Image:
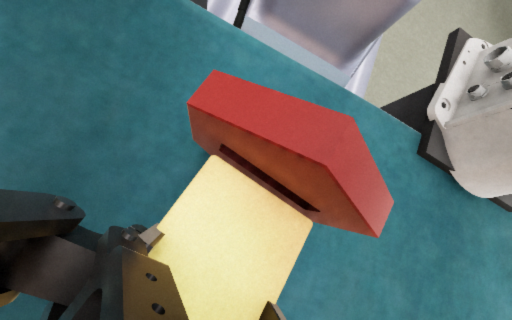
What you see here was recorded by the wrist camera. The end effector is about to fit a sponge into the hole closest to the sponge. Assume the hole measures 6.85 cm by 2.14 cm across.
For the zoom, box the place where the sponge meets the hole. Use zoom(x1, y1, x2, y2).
zoom(120, 70, 370, 320)
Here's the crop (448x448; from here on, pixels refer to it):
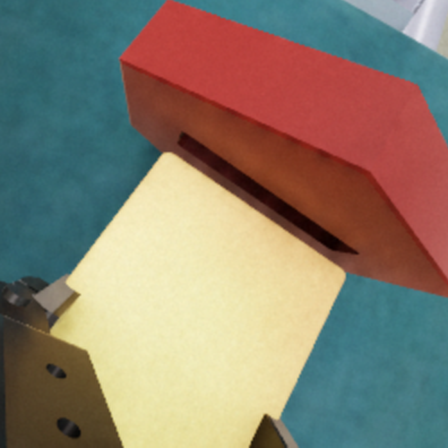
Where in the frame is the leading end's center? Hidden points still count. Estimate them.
(251, 215)
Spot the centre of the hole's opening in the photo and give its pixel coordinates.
(264, 196)
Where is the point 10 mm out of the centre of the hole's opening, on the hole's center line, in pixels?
(249, 222)
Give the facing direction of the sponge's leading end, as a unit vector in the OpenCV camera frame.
[0.49, -0.78, 0.38]
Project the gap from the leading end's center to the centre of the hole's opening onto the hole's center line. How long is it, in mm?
8 mm
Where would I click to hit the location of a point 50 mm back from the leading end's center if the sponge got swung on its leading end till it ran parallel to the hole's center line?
(160, 362)
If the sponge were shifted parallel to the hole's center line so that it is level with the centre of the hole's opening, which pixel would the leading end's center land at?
(264, 194)
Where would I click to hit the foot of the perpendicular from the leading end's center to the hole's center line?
(252, 217)
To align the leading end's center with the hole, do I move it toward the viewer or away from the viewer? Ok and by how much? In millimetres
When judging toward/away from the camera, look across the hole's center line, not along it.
Unclear from this view: somewhere between 1 mm toward and 11 mm away. I'd look again from closer, or from another side.
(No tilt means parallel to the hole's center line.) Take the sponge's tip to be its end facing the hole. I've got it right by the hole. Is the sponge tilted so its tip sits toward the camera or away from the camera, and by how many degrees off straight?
Tip away from the camera, 7°
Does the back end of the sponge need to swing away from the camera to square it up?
Yes
